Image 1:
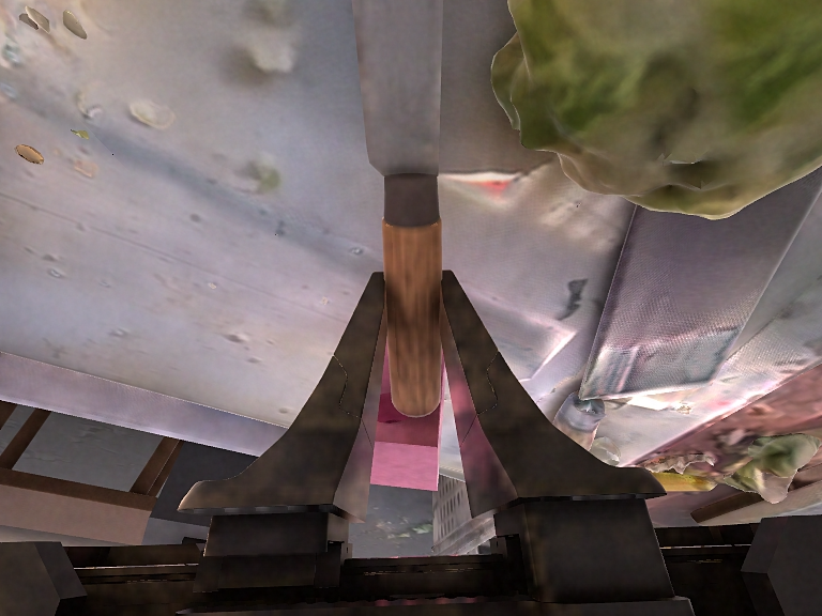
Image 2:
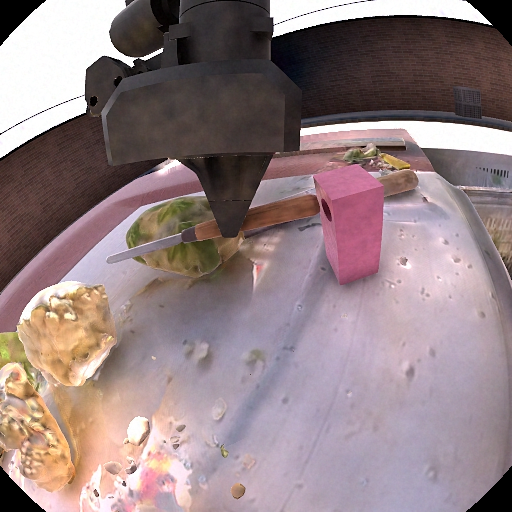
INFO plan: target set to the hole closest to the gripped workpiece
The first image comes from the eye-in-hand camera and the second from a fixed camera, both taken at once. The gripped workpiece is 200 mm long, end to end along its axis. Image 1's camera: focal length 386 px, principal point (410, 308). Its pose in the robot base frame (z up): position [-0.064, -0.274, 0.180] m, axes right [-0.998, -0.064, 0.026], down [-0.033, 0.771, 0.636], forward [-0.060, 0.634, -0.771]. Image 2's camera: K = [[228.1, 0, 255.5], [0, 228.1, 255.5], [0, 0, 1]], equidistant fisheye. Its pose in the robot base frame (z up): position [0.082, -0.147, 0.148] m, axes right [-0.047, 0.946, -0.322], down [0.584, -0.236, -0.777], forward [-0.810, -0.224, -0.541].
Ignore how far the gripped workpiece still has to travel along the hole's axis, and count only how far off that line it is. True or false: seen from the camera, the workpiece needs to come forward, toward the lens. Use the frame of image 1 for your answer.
False
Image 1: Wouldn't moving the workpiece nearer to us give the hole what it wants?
No
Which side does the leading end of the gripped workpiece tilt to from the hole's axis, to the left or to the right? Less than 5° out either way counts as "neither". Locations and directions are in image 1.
neither
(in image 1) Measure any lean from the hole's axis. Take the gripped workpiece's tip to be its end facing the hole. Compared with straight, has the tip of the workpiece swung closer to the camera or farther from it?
farther
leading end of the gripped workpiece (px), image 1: (416, 405)
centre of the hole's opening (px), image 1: (390, 407)
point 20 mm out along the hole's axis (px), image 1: (386, 378)
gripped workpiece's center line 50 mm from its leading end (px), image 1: (413, 329)
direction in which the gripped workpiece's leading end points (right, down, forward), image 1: [0.02, 0.72, 0.70]
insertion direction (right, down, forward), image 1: [0.04, 0.77, 0.64]
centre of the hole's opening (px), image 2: (326, 209)
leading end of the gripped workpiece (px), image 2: (318, 203)
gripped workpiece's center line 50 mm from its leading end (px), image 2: (254, 218)
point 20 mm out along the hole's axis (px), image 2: (300, 217)
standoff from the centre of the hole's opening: 2.5 mm
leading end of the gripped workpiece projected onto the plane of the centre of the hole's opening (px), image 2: (321, 202)
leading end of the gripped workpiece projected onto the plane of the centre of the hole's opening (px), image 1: (416, 408)
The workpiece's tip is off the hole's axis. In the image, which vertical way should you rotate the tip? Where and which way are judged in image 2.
Up
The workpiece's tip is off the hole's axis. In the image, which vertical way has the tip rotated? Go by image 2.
Down
